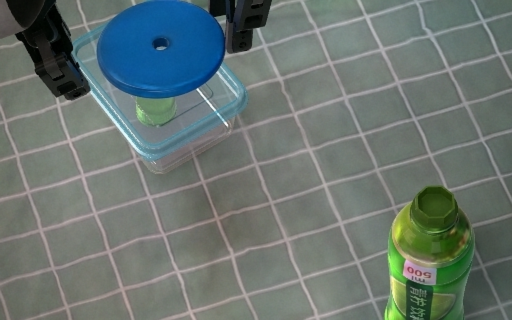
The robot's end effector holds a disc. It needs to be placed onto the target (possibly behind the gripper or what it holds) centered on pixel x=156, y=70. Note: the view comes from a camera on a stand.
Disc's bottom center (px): (161, 52)
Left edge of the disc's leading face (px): (98, 60)
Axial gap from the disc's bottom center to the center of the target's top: 18.2 mm
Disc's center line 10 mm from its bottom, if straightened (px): (160, 45)
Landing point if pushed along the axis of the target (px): (163, 65)

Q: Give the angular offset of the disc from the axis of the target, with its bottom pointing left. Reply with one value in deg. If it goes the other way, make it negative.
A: -1

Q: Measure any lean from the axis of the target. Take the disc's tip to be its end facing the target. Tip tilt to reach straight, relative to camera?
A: 7° away from the camera.

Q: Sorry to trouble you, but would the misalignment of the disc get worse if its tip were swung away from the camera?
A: No

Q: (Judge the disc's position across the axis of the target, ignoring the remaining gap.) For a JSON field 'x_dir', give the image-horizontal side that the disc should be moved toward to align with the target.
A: left

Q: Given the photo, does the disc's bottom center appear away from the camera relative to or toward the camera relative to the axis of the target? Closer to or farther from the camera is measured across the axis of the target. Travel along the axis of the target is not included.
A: Away

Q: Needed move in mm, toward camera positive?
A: 5.0 mm
